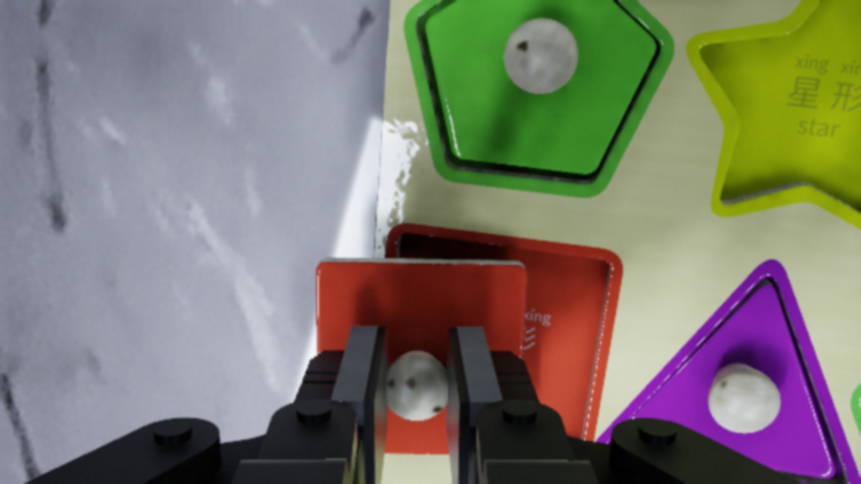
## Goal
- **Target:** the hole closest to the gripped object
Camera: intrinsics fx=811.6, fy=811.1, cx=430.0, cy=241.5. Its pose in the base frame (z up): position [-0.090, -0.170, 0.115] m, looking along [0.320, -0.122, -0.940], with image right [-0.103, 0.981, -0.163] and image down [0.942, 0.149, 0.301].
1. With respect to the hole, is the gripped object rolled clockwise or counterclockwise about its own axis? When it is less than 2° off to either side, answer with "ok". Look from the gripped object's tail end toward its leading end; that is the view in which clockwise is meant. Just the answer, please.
Counterclockwise
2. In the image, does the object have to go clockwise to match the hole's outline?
Yes.
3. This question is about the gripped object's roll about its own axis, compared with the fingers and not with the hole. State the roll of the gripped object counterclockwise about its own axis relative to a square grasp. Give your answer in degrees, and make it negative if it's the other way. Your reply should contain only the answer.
-1
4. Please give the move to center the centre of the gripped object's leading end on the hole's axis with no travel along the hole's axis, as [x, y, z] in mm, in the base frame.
[-1.5, 13.9, 0.0]
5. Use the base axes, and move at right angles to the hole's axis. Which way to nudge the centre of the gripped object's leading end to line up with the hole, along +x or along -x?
-x
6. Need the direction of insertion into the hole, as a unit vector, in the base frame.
[0.00, 0.00, -1.00]
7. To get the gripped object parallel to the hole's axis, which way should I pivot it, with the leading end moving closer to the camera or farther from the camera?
Closer
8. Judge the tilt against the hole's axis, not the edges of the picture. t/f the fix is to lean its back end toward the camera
false
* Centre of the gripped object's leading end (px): (419, 355)
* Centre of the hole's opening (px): (491, 344)
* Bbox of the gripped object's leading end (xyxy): [316, 256, 525, 448]
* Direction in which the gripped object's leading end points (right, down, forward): [0.00, -0.25, 0.97]
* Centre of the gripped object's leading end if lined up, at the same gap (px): (487, 360)
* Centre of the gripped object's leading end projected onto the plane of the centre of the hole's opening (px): (426, 339)
